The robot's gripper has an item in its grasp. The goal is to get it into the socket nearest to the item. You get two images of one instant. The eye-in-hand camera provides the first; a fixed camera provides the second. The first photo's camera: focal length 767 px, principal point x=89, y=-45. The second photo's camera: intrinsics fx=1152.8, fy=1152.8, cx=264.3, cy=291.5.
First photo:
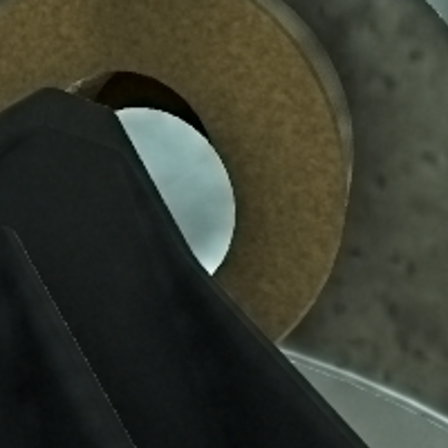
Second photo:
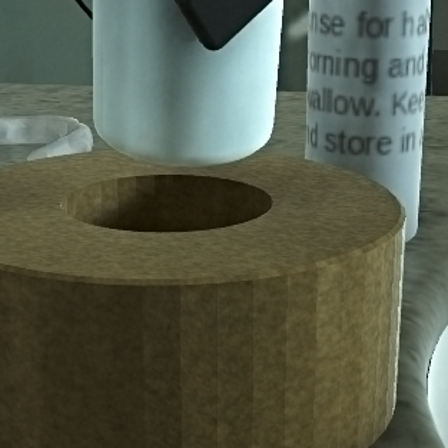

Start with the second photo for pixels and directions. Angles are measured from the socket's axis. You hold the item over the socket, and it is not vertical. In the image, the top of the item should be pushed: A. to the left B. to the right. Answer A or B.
A
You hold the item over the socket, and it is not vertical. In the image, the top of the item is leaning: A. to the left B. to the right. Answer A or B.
B
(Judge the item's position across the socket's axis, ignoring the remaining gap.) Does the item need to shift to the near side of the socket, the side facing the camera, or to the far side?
near
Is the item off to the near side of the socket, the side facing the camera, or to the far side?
far
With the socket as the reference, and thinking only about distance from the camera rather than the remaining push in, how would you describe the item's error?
Further from the camera than the target
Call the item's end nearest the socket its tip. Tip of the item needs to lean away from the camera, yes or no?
No
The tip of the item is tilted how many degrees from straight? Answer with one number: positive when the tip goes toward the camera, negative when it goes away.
-11°
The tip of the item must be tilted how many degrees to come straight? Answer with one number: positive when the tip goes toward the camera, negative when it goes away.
+11°
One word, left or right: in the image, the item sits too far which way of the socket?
right
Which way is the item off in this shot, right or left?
It's off to the right.
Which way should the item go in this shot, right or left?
It should go left.
